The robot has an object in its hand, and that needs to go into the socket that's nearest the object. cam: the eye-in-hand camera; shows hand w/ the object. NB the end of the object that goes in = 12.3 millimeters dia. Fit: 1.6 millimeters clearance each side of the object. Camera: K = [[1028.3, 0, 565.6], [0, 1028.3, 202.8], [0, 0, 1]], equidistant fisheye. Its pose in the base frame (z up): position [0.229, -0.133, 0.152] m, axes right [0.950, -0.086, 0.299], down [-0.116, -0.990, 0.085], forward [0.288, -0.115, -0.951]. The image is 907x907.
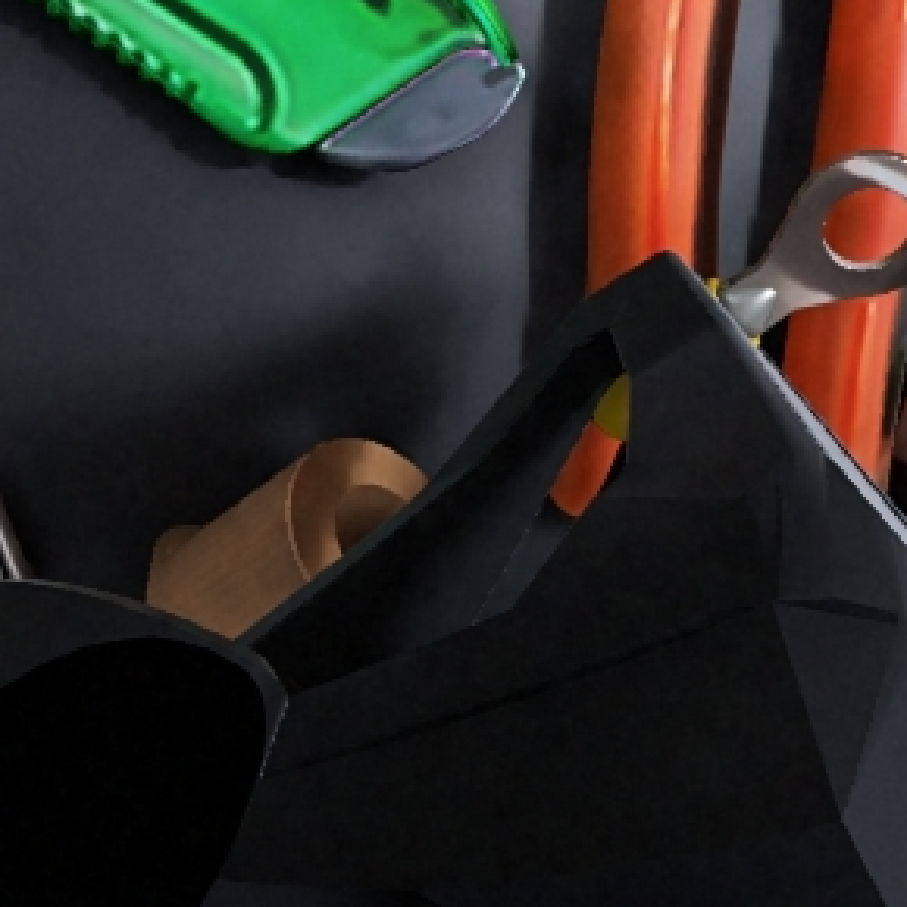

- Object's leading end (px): (602, 396)
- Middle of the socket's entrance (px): (385, 540)
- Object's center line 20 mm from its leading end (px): (743, 307)
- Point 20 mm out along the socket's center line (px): (495, 473)
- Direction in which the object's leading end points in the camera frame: [-0.75, 0.55, 0.37]
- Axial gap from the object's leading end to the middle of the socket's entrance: 31.7 mm
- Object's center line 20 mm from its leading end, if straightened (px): (739, 306)
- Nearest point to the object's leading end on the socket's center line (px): (569, 427)
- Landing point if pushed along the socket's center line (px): (425, 507)
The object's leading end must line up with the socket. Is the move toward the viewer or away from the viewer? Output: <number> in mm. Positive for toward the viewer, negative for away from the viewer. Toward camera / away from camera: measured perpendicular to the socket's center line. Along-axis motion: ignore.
9.9
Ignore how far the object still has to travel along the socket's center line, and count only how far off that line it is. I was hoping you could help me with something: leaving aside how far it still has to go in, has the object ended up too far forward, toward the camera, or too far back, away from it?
back
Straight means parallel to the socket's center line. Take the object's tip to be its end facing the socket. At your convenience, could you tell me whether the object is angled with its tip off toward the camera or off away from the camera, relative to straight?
Toward
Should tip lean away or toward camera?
away
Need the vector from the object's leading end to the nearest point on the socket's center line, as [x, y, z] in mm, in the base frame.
[-6.5, -0.3, 7.5]
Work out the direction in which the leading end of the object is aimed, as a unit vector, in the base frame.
[-0.67, -0.52, -0.53]
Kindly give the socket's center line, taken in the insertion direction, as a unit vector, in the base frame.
[-0.63, -0.54, -0.56]
